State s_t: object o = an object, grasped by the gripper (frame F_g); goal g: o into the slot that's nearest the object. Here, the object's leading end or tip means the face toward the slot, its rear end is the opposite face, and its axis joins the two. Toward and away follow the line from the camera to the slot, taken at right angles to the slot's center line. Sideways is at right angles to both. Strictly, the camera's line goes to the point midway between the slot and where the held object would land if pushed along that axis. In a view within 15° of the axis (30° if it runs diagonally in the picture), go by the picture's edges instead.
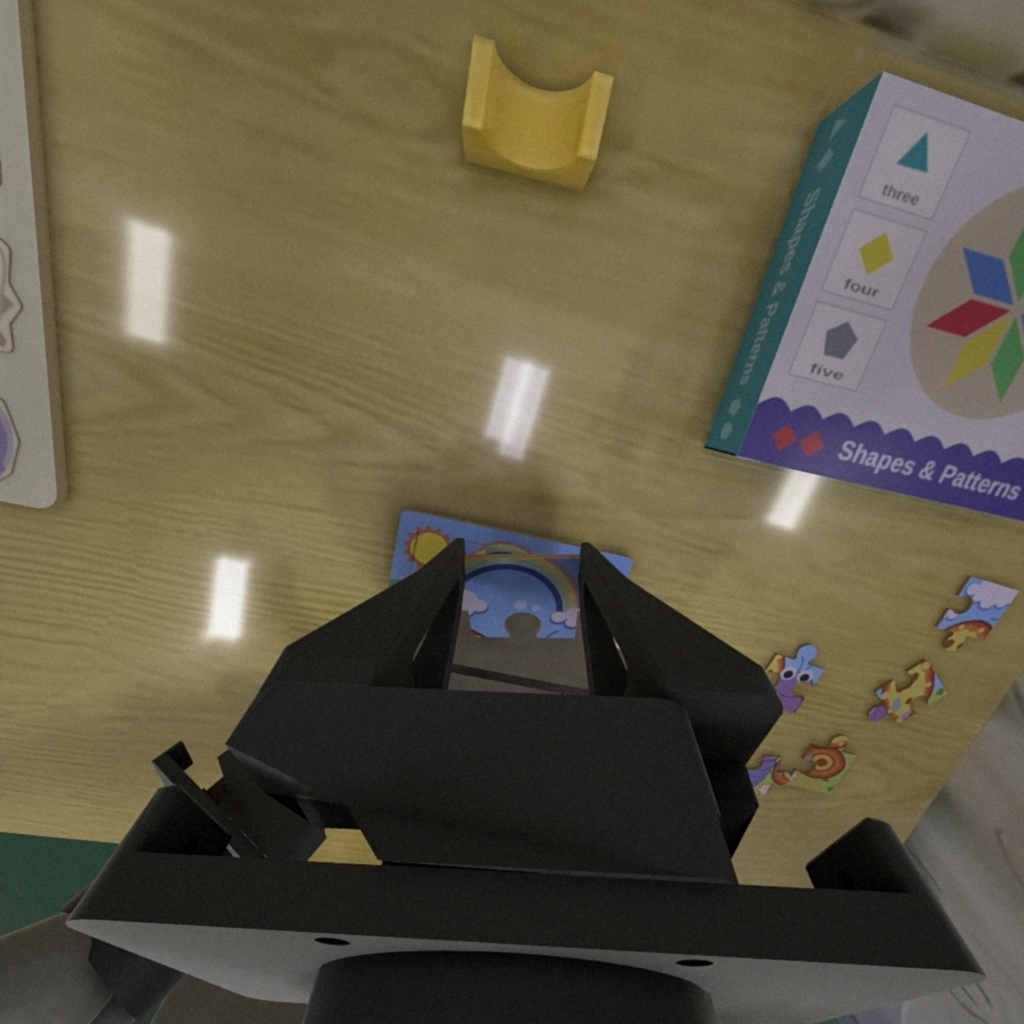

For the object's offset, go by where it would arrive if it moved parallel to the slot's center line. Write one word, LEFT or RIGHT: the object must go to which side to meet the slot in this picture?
RIGHT
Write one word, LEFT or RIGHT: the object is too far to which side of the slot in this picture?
LEFT
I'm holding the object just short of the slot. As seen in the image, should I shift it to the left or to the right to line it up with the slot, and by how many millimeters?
To the right, 5.8 mm
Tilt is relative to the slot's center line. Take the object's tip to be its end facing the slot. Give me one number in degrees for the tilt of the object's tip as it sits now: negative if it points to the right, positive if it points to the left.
-15°
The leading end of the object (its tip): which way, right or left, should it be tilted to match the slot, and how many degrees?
Left, 15°
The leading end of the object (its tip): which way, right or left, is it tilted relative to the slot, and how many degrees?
Right, 15°
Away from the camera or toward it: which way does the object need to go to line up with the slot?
toward
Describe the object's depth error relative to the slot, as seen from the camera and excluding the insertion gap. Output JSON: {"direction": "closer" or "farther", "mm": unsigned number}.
{"direction": "farther", "mm": 1.3}
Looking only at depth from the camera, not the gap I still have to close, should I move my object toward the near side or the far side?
Toward the near side.
